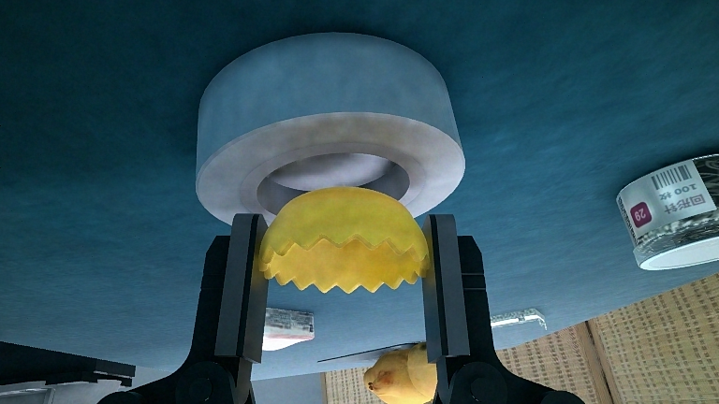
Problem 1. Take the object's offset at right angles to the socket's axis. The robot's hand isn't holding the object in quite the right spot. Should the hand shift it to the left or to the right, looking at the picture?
It should shift it to the left.
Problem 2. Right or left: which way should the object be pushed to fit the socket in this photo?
It should be pushed to the left.
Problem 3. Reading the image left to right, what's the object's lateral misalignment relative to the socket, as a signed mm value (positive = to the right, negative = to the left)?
+2.8 mm
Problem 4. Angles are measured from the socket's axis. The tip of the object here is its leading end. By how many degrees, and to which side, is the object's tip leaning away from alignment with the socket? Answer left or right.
7 degrees, right
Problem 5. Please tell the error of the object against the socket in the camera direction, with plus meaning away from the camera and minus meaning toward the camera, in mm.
-2.5 mm
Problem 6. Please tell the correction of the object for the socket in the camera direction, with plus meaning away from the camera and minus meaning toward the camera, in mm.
+2.5 mm
